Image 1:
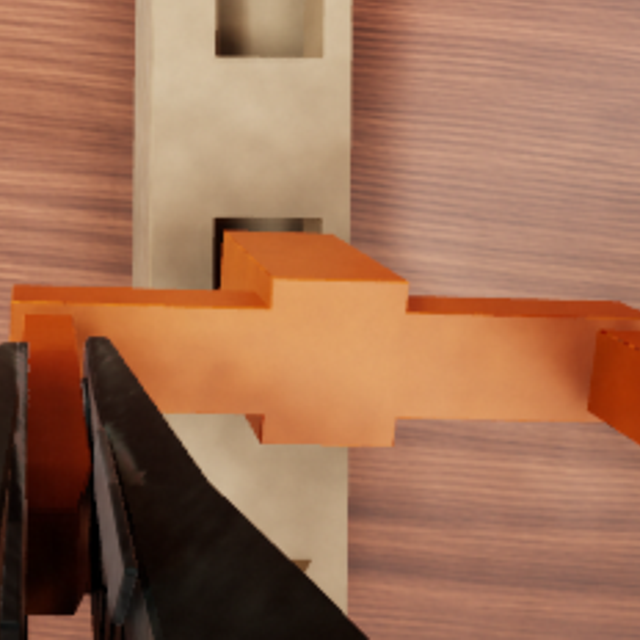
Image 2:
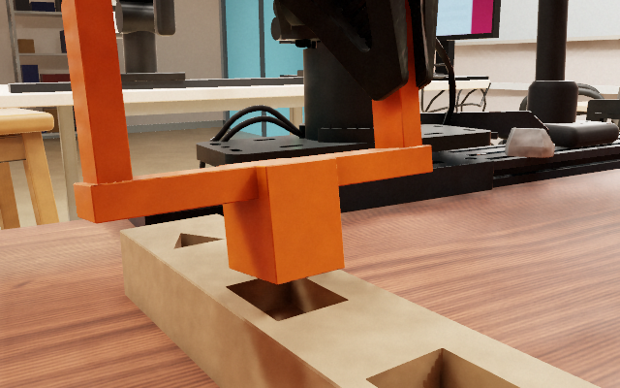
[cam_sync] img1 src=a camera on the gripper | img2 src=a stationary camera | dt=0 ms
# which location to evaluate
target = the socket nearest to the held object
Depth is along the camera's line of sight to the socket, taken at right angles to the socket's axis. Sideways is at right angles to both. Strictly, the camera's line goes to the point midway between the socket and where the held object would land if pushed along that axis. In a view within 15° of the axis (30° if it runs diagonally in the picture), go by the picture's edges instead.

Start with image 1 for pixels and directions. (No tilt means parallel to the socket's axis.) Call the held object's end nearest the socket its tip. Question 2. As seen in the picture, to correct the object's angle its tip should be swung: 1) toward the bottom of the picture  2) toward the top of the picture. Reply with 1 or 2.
1
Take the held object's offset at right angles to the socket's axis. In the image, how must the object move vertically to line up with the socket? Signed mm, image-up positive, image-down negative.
+1.6 mm
